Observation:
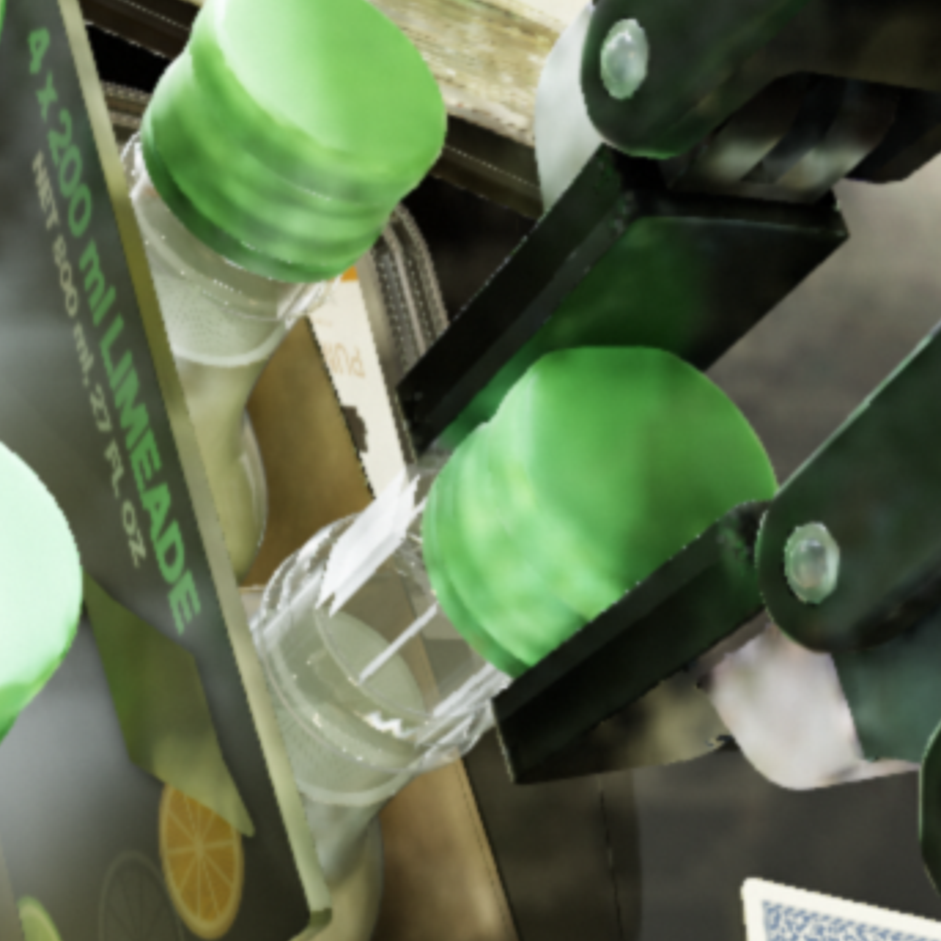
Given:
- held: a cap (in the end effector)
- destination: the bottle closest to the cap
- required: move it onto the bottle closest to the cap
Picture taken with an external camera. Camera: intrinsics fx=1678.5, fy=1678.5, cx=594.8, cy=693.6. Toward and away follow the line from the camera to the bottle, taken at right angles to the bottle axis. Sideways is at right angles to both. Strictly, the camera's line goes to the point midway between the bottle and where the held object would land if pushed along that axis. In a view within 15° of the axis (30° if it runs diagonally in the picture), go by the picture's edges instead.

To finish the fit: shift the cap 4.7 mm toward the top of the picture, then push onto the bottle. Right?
Not yet. Tilt the cap's tail end 6° further from the camera, pivoting on its leading end. Then make that move, and push it straight on.
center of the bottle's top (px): (491, 547)
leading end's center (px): (550, 566)
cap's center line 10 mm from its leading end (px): (609, 512)
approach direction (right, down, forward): [-0.57, 0.43, 0.70]
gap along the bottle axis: 2.8 mm
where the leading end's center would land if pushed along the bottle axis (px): (533, 581)
